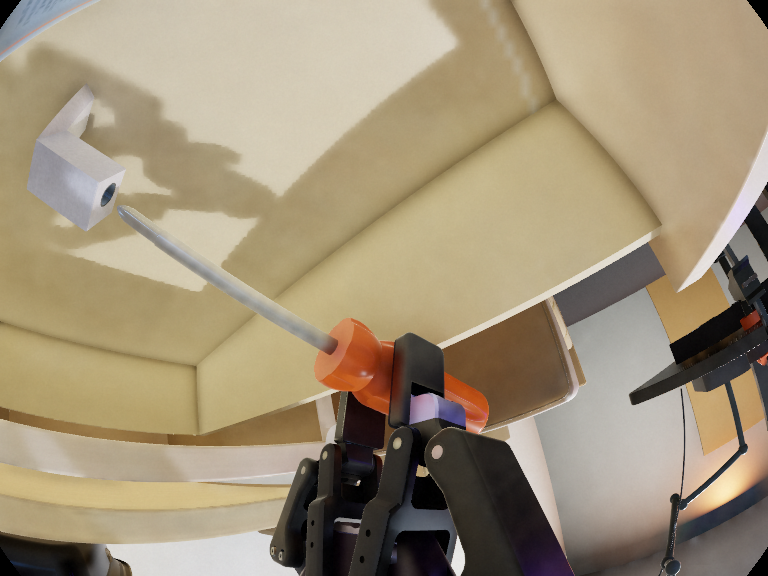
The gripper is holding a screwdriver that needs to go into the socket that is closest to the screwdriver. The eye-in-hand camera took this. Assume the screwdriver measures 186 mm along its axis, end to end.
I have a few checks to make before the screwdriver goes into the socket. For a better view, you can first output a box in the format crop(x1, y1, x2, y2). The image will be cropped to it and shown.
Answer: crop(80, 150, 190, 260)
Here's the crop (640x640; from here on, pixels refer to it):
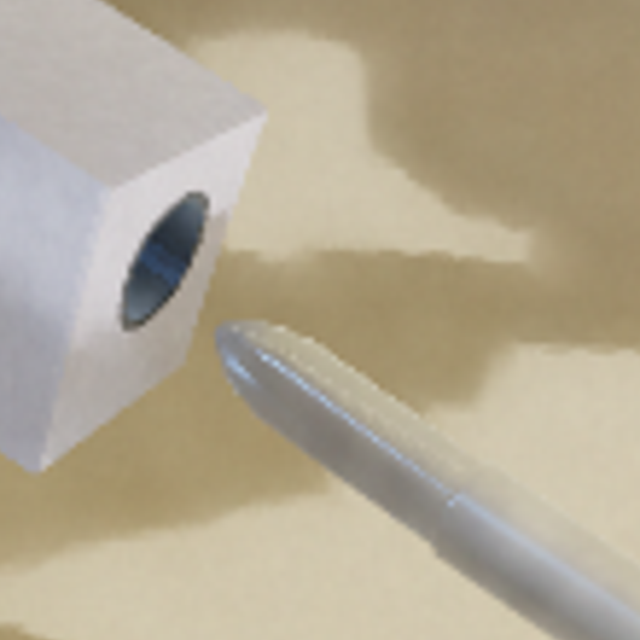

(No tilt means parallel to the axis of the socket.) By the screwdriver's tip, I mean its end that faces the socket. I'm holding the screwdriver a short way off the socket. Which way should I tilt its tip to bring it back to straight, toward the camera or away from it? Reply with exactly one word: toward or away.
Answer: toward

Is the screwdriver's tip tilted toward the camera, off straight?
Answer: No.

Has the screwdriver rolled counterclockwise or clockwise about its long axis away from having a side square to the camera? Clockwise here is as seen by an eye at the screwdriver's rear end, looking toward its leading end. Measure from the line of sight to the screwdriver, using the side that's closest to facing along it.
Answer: counterclockwise

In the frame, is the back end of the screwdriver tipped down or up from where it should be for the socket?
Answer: down

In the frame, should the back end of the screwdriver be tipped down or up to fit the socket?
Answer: up

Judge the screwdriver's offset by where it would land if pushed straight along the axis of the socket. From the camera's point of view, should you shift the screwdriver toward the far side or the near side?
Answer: The far side

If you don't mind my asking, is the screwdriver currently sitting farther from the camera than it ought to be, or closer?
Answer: closer
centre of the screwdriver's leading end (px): (219, 329)
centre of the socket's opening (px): (163, 260)
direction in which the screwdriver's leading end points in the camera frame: [-0.76, -0.52, -0.39]
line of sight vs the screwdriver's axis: 65°
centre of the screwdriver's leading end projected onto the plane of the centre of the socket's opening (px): (139, 277)
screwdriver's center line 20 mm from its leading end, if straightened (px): (459, 479)
